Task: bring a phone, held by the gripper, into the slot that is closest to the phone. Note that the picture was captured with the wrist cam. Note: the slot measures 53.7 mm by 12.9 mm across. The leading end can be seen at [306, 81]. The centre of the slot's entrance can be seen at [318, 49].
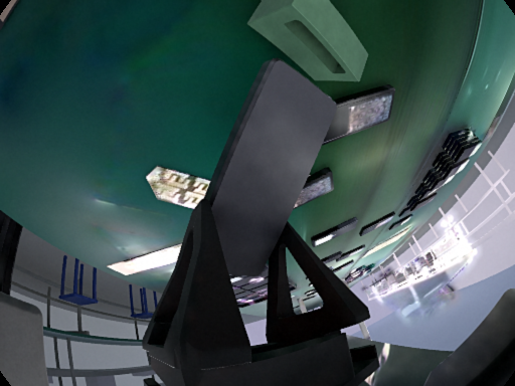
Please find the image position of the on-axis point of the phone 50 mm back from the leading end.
[271, 159]
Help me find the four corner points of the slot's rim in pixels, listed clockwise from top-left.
[282, 23], [298, 19], [347, 73], [332, 73]
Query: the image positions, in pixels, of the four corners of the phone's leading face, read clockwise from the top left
[266, 59], [277, 55], [339, 103], [326, 102]
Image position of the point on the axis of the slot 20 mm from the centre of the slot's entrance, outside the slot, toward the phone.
[307, 73]
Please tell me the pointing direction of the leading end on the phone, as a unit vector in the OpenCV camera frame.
[0.40, -0.90, -0.16]
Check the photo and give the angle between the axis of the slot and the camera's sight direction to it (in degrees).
56.3°
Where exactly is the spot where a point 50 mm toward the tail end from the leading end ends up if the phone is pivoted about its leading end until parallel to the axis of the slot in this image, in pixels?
[272, 159]
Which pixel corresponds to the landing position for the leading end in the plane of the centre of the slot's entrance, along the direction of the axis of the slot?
[320, 47]
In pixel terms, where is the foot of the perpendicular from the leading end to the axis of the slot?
[303, 82]
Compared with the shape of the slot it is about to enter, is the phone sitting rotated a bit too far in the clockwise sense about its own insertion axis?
No
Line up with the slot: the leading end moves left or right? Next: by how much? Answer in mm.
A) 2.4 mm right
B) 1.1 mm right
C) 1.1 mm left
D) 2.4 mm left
C
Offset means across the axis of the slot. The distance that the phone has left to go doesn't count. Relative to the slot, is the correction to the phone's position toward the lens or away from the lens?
Away from the lens
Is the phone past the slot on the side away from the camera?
No
